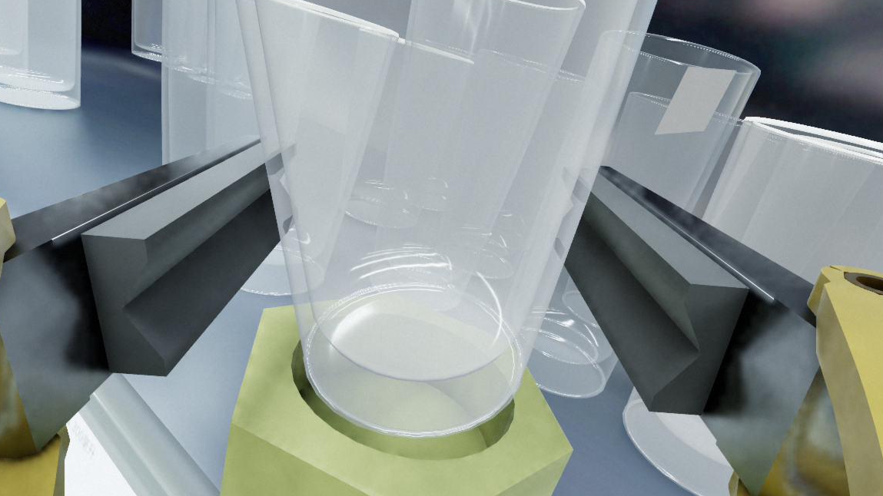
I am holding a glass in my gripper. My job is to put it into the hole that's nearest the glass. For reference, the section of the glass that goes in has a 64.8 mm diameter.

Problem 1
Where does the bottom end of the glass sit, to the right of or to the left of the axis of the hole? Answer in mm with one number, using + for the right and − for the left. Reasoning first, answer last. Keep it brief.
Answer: Leading end at (415, 350), hole at (407, 372)
Gap along the axis ≈ 8.1 mm
Pushed straight in, it lands at (408, 373)
Its miss has a component of 1.9 px to the right
Scale that way ≈ 3.39 px/mm
Offset = 1.9 / 3.39 = 0.6 mm
Final answer: 0.6
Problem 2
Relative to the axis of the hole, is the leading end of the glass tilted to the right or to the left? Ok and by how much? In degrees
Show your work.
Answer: Leading end at (415, 350)
50 mm back along its center line: (428, 193)
If it were straight, that would be at (465, 186)
The difference has a component of 32.2 px to the left
At about 4.12 px/mm, that's 32.2 / 4.12 = 7.8 mm
Its top leans asin(7.8 / 50) = 9° that way, so its leading end points to the right
Final answer: right, 9°
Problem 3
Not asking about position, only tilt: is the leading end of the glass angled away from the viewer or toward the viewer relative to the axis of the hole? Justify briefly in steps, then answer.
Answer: If it were straight, the glass would be seen about 58° from end-on
It's seen about 46° from end-on
Its top leans 58 - 46 = 12° toward the viewer, so its leading end points away from the viewer
Final answer: away
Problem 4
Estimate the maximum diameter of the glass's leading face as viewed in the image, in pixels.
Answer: 216 px
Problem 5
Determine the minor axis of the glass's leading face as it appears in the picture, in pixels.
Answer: 154 px
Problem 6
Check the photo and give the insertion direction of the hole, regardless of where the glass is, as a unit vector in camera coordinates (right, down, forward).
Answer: [-0.27, 0.90, 0.36]
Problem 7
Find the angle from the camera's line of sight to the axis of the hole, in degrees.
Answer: 55°
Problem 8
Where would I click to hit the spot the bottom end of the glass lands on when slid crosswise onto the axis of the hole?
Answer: (413, 349)
